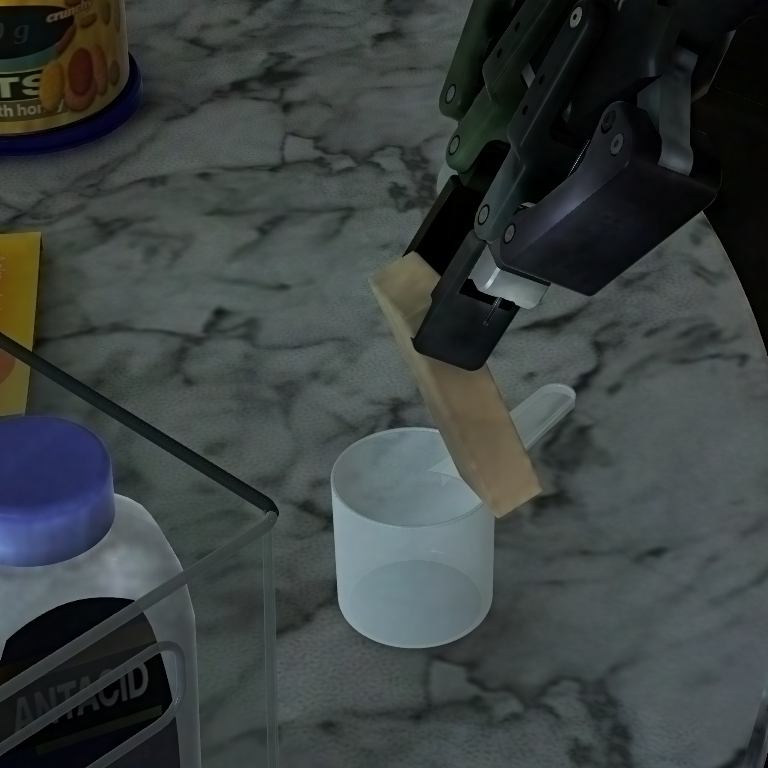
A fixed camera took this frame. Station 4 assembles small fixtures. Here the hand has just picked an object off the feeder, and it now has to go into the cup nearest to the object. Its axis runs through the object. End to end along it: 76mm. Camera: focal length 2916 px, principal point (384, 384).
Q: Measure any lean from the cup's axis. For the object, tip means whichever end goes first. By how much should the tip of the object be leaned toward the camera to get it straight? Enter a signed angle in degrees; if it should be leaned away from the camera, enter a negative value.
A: 4.1°
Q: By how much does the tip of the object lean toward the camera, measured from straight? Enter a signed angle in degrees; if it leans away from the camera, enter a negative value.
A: -4.1°
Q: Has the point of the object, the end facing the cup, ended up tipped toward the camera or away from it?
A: Away from it
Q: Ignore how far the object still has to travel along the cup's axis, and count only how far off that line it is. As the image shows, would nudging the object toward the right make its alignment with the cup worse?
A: Yes
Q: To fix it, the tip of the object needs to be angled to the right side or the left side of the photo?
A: It needs to be angled to the left side.
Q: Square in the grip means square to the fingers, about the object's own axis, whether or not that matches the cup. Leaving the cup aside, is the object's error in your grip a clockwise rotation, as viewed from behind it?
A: No
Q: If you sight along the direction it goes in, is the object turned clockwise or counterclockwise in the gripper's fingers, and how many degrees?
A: Counterclockwise, 14.4 degrees
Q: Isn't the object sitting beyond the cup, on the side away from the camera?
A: No
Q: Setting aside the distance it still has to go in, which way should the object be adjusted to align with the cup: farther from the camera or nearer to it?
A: Farther
